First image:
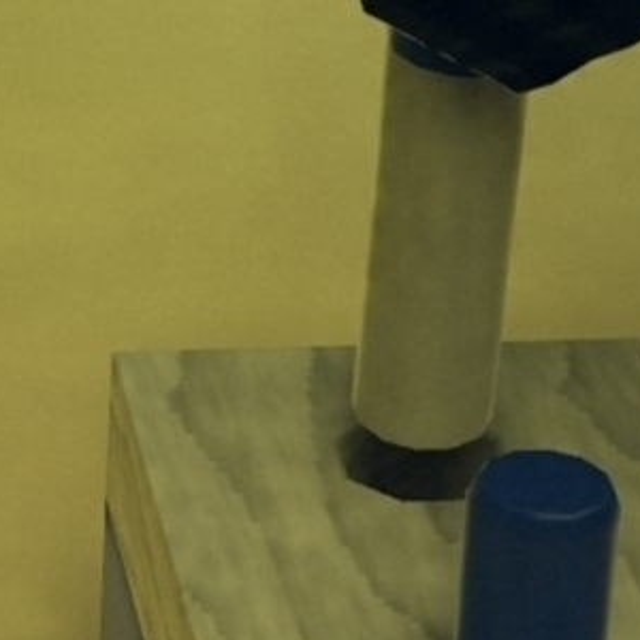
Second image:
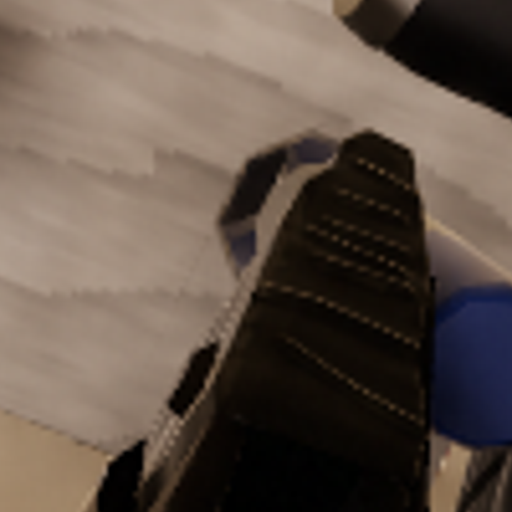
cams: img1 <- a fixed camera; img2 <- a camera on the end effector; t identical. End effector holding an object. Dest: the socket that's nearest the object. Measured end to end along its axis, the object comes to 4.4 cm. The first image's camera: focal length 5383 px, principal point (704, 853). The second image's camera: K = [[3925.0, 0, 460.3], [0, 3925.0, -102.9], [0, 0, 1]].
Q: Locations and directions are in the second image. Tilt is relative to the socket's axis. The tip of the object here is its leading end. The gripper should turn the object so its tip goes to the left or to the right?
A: So the tip goes to the left.
